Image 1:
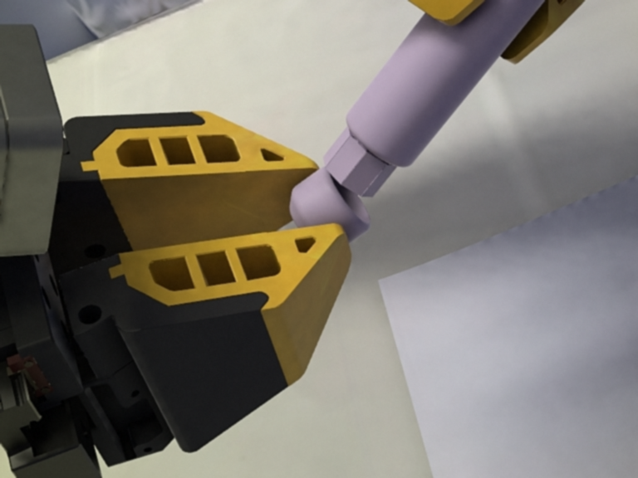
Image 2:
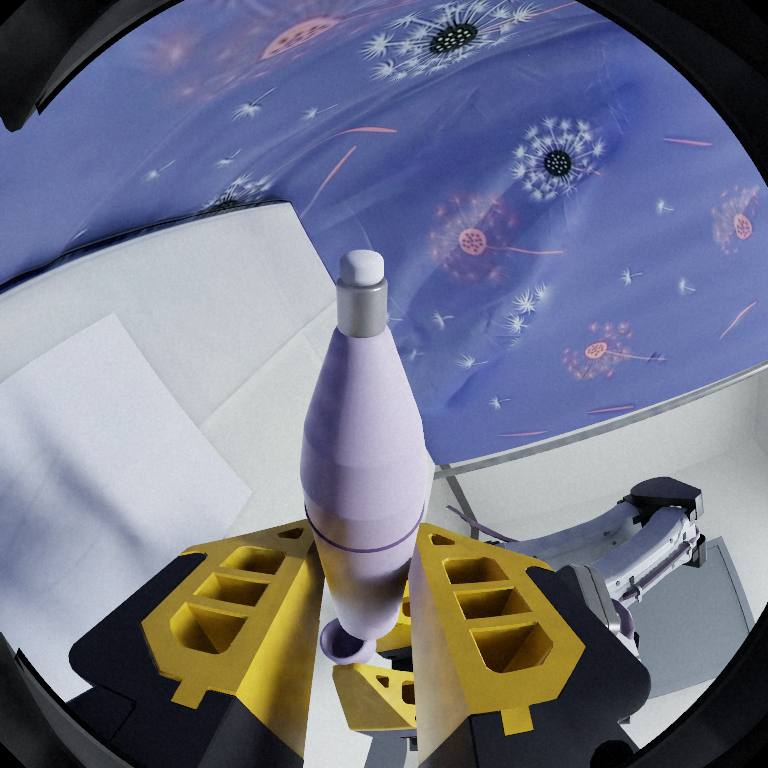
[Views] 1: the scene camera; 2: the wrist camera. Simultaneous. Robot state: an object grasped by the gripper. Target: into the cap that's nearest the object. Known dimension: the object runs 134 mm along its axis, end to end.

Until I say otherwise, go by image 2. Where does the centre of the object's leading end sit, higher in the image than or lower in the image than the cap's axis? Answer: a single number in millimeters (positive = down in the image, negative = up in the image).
-4.4
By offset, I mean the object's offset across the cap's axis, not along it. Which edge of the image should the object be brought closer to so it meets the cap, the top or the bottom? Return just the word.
bottom
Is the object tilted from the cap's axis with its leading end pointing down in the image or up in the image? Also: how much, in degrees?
up, 7 deg
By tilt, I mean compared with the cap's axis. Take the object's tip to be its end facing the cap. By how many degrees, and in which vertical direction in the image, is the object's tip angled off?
7° up
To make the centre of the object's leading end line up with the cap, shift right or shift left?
left
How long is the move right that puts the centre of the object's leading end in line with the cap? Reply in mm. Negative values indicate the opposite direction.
-11.9
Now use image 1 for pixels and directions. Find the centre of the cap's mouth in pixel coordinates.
(349, 195)
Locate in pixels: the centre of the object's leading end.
(347, 177)
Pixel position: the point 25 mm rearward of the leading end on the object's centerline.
(404, 105)
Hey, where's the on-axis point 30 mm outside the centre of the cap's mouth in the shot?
(438, 133)
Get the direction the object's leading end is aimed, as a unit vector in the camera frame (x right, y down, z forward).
[-0.58, 0.73, 0.36]
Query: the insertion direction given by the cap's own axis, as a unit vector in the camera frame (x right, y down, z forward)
[-0.79, 0.56, 0.25]
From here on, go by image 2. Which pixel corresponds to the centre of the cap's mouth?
(343, 637)
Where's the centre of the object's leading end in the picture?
(368, 622)
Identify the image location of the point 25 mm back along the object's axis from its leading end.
(367, 604)
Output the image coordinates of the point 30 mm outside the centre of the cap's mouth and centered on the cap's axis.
(314, 609)
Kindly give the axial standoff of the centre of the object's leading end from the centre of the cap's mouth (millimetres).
5.1 mm
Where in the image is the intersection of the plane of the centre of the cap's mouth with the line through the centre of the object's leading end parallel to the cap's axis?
(371, 626)
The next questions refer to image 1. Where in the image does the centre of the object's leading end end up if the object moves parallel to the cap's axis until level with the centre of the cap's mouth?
(332, 188)
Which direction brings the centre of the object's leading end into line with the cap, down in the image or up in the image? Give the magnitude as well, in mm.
down, 4.4 mm
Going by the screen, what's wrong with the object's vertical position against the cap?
It's high
